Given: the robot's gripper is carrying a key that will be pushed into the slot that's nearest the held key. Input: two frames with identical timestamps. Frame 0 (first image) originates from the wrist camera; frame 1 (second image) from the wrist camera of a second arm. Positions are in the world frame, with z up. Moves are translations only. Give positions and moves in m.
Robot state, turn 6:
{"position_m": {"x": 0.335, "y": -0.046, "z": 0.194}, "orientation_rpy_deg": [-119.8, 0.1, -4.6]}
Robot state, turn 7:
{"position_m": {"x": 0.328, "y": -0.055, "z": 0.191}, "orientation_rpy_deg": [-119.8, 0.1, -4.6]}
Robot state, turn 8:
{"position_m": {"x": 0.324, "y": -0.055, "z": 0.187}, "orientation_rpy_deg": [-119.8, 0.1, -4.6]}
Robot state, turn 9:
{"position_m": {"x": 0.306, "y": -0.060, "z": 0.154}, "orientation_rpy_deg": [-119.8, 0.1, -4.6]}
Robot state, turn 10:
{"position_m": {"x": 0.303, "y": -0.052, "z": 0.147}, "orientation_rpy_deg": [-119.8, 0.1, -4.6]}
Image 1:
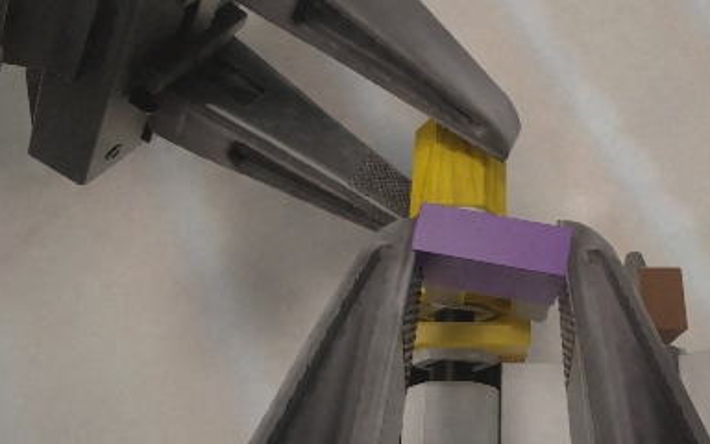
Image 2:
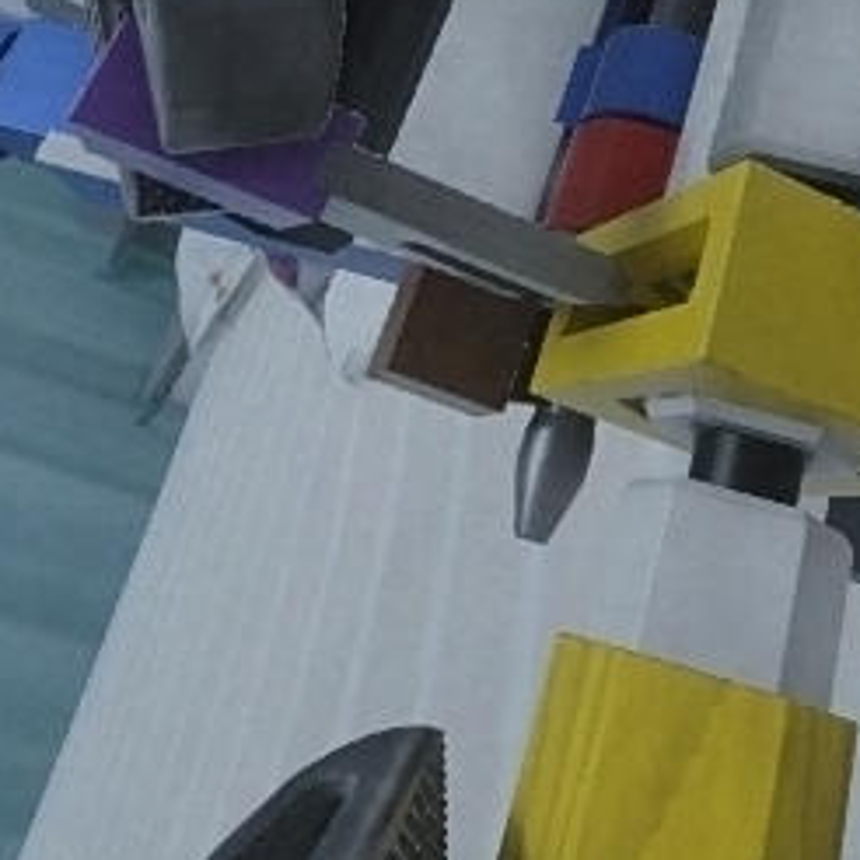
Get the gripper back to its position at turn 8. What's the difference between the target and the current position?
{"x": 0.021, "y": -0.003, "z": 0.040}
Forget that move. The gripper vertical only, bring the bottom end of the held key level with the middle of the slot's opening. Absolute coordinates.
{"x": 0.303, "y": -0.052, "z": 0.146}
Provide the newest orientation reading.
[-119.8, 0.1, -4.6]
